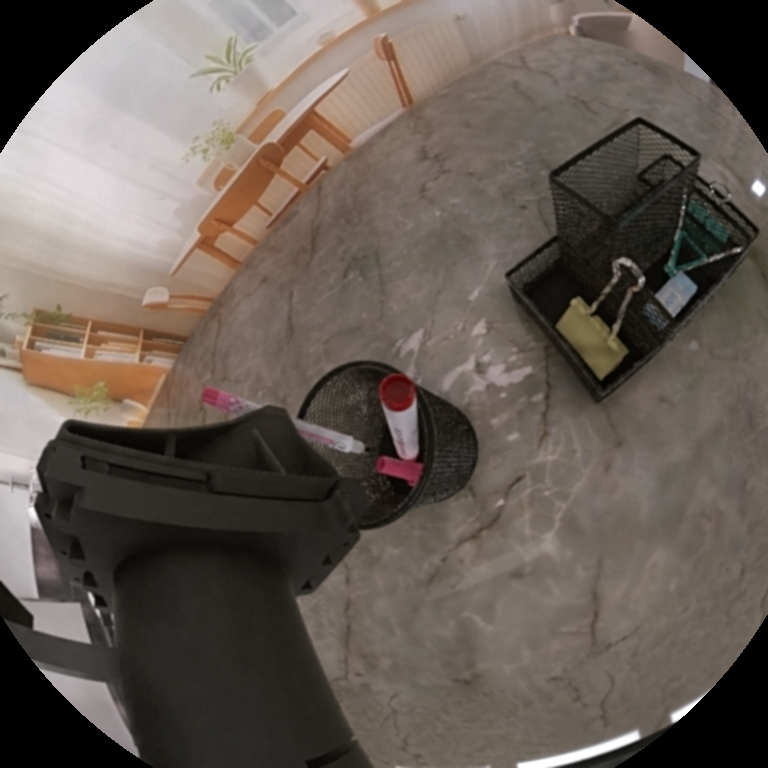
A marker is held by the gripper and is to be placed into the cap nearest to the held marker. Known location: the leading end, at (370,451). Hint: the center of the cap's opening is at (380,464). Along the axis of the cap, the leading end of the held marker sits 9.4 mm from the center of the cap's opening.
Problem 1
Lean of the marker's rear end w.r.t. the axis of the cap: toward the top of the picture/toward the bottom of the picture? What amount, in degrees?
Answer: Up, 1 degree

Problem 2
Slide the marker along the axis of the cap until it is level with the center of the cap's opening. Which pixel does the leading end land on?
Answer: (383,454)

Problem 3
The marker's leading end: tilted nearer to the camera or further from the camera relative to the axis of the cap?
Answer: Nearer

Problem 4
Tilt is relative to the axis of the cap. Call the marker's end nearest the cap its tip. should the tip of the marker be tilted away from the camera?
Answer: yes

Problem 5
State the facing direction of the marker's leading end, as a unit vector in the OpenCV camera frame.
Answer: [0.84, 0.35, 0.41]

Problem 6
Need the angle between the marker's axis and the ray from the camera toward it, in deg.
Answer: 64 degrees
